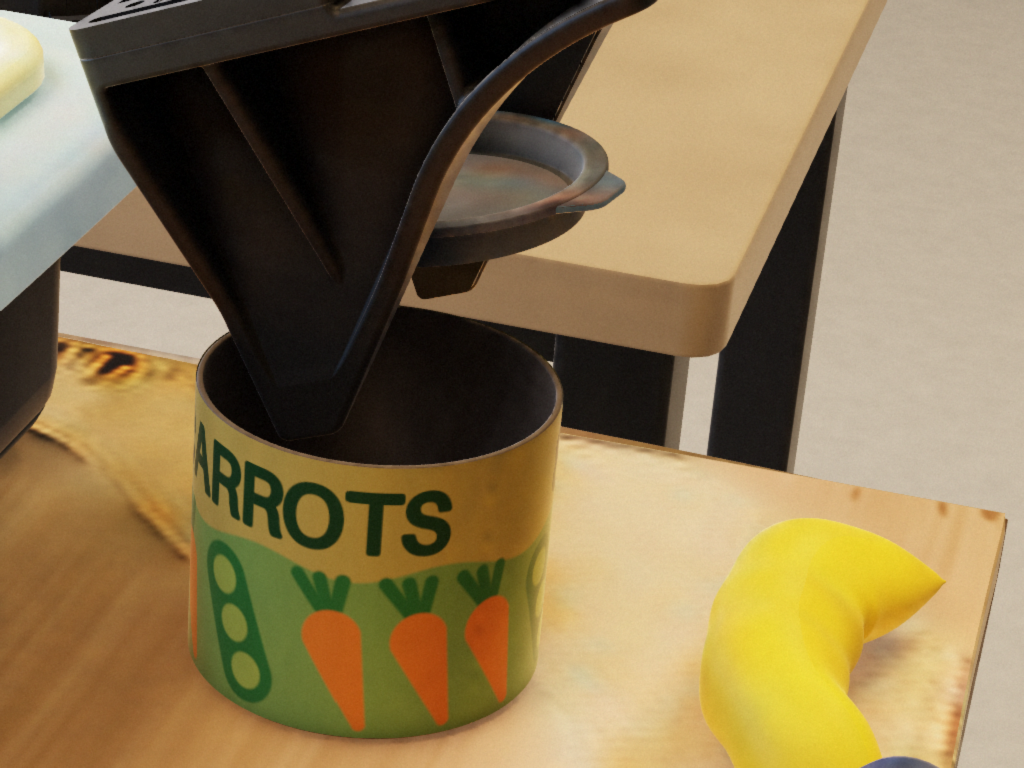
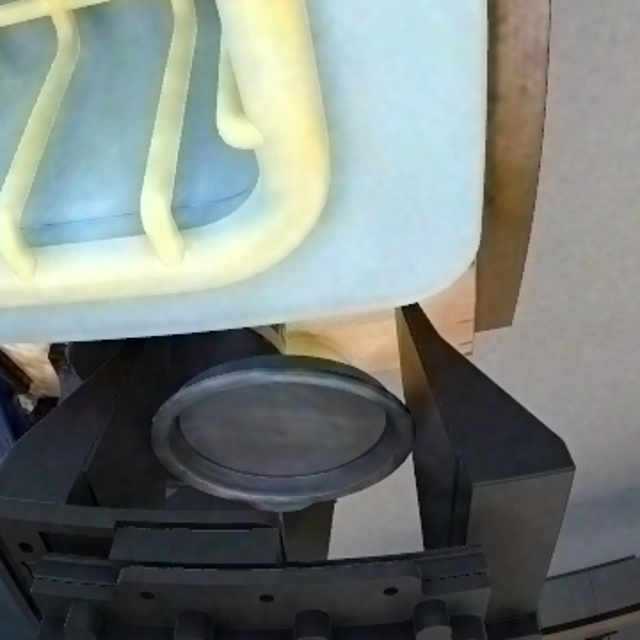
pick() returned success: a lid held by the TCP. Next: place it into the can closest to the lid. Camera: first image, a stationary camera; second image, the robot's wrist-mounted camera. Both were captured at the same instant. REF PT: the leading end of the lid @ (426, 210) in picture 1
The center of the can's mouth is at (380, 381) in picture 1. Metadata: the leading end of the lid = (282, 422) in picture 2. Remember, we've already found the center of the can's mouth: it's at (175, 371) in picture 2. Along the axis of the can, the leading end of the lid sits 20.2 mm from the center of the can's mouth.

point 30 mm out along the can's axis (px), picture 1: (390, 225)
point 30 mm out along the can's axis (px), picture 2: (167, 465)
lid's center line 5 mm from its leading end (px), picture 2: (283, 438)
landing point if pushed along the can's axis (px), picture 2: (281, 358)
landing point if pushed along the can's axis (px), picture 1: (419, 309)
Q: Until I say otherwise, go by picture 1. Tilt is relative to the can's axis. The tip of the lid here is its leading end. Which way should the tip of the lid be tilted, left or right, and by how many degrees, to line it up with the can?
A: Left, 7 degrees
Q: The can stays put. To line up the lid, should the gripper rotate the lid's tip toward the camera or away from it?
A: Rotate the tip 3° away from the camera.
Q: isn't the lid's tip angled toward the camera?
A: yes
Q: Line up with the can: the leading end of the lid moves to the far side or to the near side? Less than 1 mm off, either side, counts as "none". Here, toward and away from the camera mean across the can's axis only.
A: near side
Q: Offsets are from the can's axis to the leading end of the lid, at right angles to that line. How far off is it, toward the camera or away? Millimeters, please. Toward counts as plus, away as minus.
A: -31 mm
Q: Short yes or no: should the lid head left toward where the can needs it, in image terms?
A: Yes
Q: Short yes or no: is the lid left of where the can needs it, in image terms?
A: No
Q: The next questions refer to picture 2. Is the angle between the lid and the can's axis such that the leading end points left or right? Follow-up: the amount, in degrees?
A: right, 1°
